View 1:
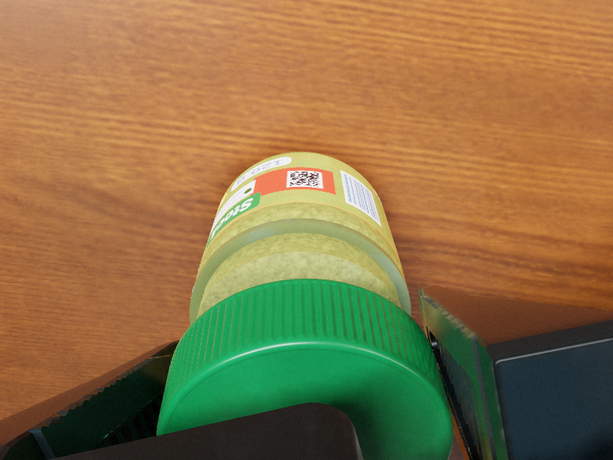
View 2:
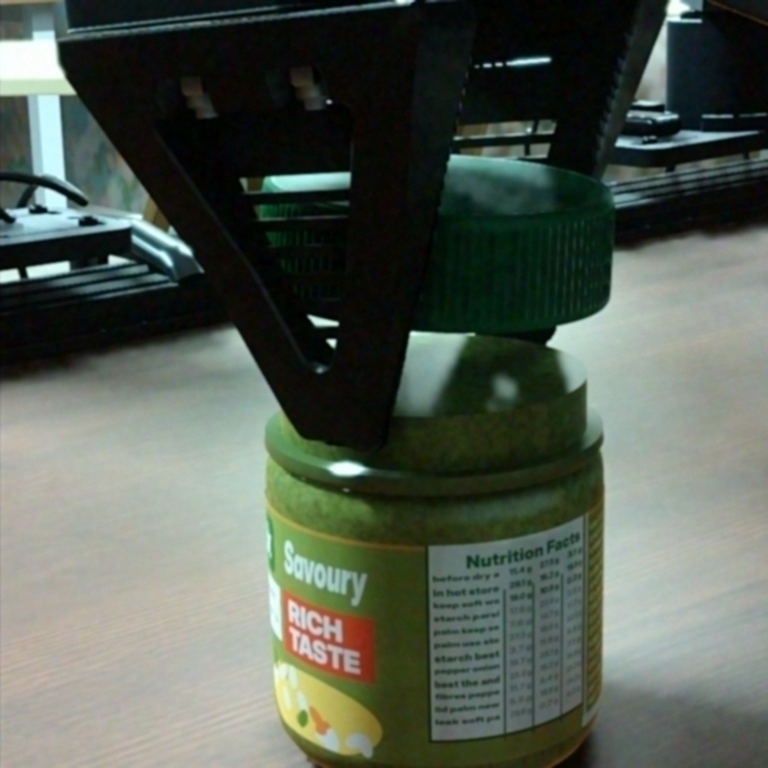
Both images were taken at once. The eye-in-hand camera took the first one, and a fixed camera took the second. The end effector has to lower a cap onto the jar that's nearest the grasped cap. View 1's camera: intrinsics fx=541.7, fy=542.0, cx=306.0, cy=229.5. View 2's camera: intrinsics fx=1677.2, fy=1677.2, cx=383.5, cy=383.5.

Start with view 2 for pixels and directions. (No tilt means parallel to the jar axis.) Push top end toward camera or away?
away

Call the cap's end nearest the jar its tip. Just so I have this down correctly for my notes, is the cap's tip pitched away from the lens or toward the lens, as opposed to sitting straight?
Away

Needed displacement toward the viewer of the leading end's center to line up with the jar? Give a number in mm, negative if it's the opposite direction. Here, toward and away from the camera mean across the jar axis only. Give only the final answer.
0.5

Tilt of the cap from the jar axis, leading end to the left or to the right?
left
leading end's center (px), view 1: (303,385)
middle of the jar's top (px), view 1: (300,345)
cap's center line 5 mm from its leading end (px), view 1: (304,401)
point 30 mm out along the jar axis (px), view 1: (301,429)
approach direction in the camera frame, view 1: [-0.02, -0.45, 0.89]
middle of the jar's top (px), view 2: (432,370)
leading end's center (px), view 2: (434,288)
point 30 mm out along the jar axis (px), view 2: (430,214)
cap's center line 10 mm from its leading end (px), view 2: (436,236)
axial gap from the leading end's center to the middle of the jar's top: 15.9 mm
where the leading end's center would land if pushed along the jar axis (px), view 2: (435,369)
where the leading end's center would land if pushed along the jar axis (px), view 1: (302,345)
